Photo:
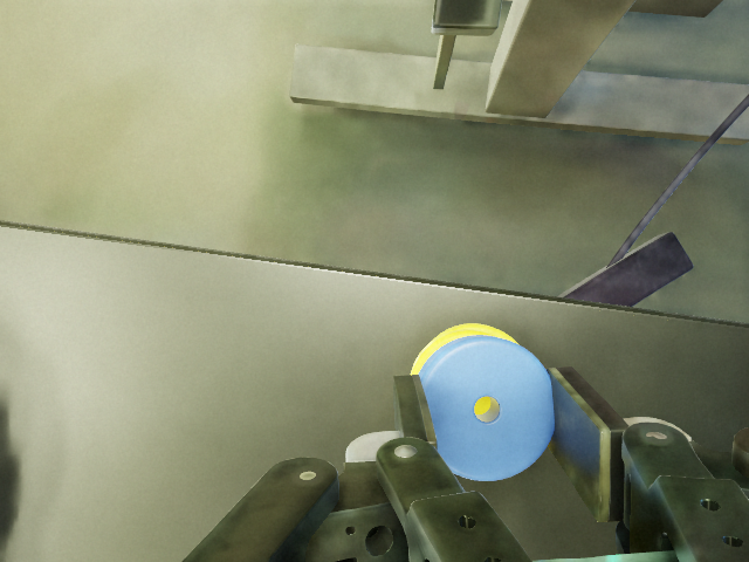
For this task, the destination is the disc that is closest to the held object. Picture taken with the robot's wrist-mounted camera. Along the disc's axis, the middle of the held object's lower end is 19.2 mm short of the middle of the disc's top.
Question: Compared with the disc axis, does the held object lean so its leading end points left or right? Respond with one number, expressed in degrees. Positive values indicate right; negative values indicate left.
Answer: -4.9
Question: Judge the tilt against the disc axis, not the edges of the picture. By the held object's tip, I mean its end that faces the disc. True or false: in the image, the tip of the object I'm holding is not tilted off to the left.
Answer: False
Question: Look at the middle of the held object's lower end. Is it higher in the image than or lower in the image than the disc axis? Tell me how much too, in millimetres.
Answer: 0 mm
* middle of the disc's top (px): [470, 391]
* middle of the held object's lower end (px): [478, 402]
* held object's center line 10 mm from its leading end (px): [486, 409]
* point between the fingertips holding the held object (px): [480, 403]
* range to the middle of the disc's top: 19.5 cm
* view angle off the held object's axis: 14.3°
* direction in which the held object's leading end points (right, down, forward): [-0.04, 0.03, 1.00]
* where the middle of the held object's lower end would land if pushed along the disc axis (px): [471, 391]
